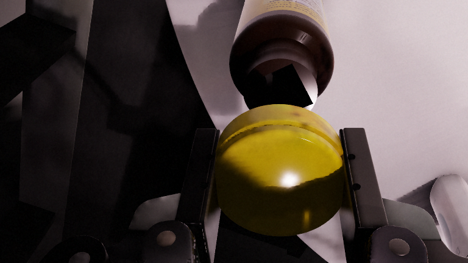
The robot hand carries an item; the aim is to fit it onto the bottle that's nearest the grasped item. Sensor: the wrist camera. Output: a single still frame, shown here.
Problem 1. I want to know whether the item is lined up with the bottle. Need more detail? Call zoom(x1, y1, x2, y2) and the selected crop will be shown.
zoom(200, 3, 460, 263)
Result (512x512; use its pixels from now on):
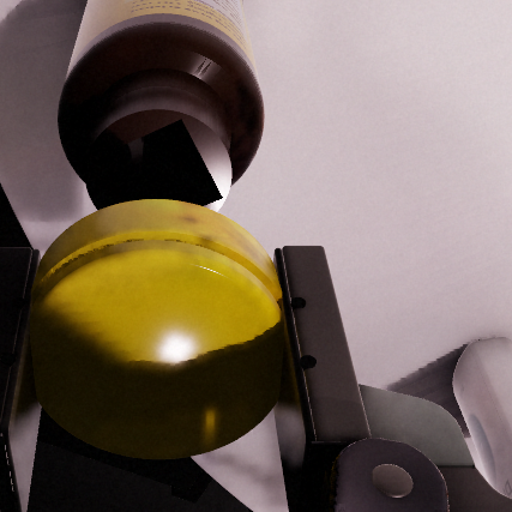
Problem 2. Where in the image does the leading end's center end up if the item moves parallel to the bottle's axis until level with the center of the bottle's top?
(160, 155)
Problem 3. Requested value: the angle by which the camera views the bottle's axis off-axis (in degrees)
29
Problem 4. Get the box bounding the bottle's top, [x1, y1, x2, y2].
[84, 109, 231, 237]
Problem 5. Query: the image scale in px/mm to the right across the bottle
4.7
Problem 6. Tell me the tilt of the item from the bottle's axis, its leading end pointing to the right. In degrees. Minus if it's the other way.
-1
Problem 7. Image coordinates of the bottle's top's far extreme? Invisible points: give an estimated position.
(155, 238)
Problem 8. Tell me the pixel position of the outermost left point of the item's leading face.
(30, 305)
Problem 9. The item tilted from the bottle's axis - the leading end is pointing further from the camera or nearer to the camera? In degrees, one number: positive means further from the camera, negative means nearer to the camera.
2
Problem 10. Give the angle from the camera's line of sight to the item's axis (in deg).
36
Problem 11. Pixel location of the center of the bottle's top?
(157, 176)
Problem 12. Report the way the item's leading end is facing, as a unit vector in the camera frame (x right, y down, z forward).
[0.09, -0.53, 0.84]
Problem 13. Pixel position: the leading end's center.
(154, 309)
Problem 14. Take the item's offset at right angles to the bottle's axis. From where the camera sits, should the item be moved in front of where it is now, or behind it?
behind
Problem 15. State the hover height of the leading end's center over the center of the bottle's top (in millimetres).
52.4
